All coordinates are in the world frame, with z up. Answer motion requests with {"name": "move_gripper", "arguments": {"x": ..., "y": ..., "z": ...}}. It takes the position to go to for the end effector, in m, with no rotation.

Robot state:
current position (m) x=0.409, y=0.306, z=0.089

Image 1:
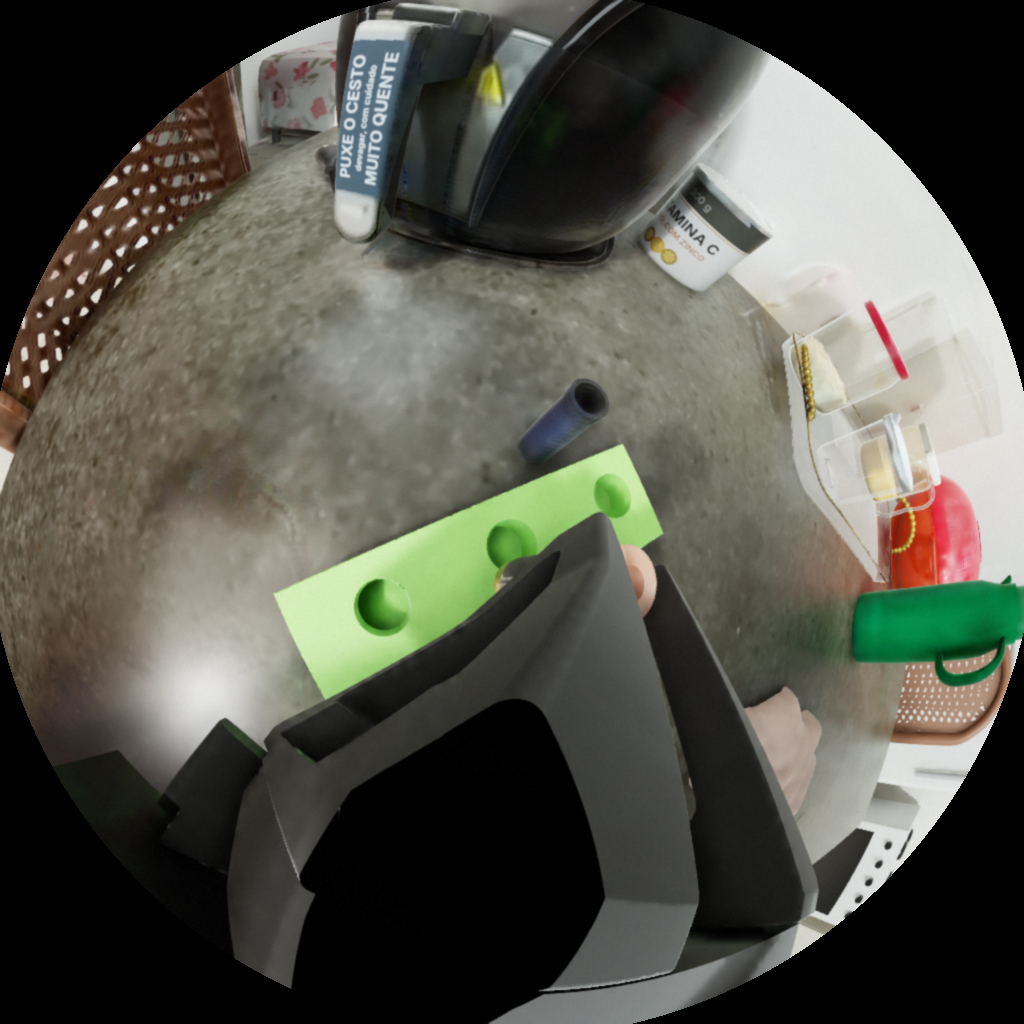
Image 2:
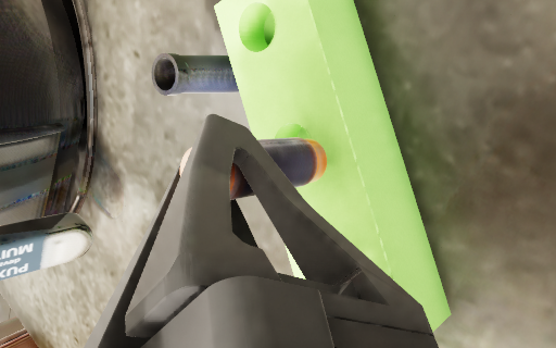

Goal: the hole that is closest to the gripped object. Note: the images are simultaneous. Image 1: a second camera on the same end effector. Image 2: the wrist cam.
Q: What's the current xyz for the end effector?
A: x=0.409, y=0.306, z=0.089
